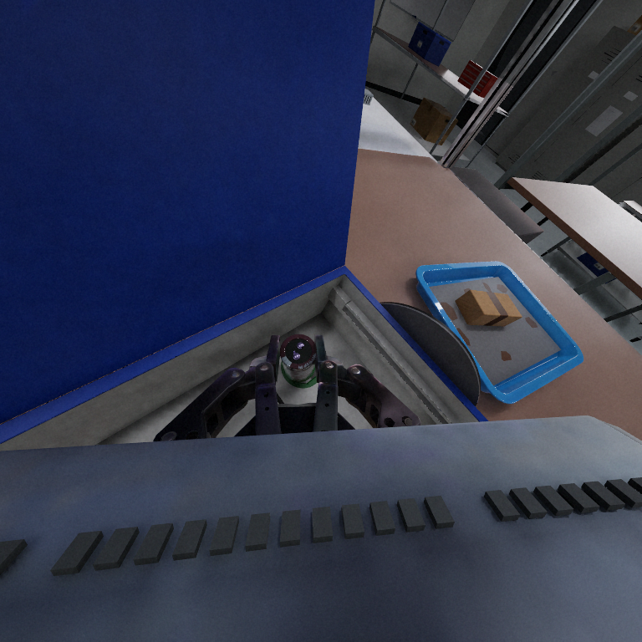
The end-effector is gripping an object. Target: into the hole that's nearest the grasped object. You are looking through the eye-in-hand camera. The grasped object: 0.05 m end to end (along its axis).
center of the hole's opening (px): [302, 366]
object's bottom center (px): [299, 367]
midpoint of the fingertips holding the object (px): [298, 345]
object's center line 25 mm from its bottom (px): [299, 358]
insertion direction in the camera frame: [-0.32, 0.49, 0.81]
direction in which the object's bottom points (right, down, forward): [-0.06, 0.47, 0.88]
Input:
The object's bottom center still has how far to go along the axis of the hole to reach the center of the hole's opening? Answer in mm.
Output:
Can't tell exactly at this size: roughly 0 to 23 mm. A closer look would settle it.
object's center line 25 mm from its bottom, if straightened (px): [306, 358]
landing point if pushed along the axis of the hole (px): [298, 368]
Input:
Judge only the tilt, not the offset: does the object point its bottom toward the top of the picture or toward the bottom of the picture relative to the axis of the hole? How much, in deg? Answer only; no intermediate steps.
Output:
3° up
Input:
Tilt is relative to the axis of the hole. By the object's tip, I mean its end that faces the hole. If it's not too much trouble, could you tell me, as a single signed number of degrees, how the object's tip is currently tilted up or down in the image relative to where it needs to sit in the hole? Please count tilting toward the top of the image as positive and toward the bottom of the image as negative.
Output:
+3°
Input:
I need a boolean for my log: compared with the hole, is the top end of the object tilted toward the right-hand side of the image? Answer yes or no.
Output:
no
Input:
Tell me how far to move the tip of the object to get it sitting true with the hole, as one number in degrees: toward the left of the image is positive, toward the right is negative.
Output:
15°
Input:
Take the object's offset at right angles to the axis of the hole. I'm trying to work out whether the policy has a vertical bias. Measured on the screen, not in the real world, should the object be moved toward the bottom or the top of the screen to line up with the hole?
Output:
Top
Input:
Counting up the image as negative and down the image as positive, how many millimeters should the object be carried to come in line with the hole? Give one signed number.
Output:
-2.8 mm
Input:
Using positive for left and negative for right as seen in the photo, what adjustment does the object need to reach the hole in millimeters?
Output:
-3.8 mm
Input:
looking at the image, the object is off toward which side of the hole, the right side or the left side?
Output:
the left side
